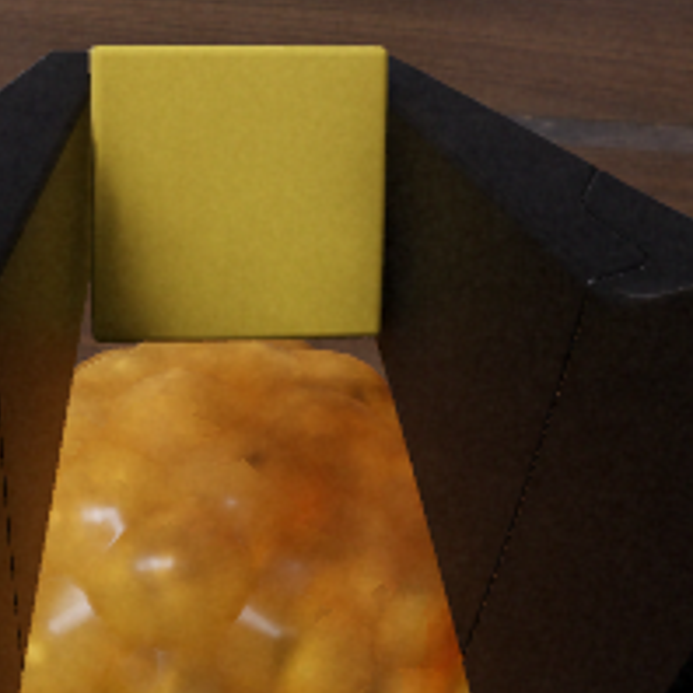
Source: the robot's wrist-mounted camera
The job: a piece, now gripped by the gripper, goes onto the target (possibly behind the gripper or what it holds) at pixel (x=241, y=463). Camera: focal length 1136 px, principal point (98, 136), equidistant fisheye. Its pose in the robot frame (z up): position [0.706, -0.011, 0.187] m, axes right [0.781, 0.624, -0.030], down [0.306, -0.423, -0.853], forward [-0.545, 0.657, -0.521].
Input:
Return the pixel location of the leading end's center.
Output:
(222, 310)
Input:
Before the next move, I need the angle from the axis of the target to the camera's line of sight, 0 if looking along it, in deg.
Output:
42
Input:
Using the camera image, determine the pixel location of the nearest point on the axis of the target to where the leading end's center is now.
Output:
(257, 253)
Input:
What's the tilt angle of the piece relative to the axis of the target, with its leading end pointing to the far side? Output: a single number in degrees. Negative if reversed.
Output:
-27
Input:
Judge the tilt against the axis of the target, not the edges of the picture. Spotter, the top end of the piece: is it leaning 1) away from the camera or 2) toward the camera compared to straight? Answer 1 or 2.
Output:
1
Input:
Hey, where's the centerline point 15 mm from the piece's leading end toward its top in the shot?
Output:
(224, 151)
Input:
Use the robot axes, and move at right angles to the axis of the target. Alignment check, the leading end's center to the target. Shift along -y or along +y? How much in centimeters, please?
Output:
0.95 cm +y
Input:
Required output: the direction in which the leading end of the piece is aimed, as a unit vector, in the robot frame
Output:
[0.27, -0.37, -0.89]
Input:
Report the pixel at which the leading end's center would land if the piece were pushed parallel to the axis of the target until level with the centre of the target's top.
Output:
(210, 522)
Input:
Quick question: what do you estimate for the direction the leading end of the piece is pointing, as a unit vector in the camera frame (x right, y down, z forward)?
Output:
[0.00, 1.00, 0.07]
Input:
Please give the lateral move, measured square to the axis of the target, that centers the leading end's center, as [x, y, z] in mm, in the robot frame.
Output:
[-2.1, 9.5, 0.0]
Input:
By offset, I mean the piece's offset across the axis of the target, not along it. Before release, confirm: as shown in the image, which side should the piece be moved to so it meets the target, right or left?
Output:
Right
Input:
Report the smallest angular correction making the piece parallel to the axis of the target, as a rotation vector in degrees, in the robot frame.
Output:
[22, 16, 0]
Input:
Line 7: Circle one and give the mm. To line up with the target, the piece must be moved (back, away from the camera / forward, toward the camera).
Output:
Back, away from the camera, 9.2 mm
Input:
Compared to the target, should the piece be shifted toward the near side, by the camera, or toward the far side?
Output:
Toward the far side, 9.2 mm.
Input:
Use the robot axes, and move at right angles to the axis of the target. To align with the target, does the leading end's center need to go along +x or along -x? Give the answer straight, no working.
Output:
-x
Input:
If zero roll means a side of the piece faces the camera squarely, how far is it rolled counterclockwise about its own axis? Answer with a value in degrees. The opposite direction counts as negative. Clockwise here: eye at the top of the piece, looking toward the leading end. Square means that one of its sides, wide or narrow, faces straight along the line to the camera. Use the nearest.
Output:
+7
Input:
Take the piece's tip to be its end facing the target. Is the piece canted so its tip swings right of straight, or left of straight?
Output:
Right
